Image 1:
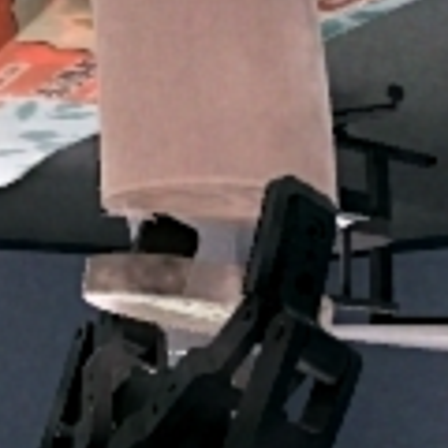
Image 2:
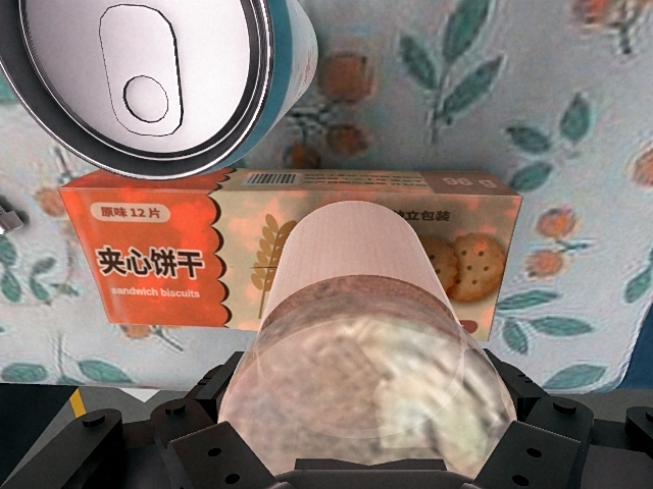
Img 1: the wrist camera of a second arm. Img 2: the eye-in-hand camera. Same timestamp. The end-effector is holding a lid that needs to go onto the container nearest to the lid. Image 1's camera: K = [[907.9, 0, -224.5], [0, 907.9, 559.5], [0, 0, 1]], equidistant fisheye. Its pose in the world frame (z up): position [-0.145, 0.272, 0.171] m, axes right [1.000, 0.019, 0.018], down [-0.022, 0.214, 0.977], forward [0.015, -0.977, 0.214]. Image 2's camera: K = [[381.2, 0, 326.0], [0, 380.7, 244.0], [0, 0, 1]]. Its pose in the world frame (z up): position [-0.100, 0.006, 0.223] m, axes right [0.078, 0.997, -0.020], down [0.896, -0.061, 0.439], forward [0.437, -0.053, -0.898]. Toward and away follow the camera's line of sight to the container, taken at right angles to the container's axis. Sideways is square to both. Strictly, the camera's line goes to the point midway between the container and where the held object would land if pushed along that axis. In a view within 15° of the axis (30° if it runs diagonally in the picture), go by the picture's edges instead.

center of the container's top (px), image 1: (219, 200)
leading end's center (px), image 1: (210, 283)
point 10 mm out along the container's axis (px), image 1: (220, 230)
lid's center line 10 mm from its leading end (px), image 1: (206, 314)
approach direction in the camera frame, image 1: [-0.02, -0.98, -0.21]
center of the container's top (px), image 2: (359, 361)
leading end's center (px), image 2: (362, 417)
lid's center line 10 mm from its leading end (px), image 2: (364, 443)
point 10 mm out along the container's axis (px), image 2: (360, 382)
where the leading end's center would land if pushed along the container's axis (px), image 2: (357, 353)
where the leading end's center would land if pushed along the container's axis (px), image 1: (208, 198)
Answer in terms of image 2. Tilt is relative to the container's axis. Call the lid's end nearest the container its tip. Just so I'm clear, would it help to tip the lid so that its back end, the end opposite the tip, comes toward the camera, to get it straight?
No
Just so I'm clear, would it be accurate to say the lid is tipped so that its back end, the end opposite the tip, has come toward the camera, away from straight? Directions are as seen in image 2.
Yes
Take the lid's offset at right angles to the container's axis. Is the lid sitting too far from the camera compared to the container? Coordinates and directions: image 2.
No
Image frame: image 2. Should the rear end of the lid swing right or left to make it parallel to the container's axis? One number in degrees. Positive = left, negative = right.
0
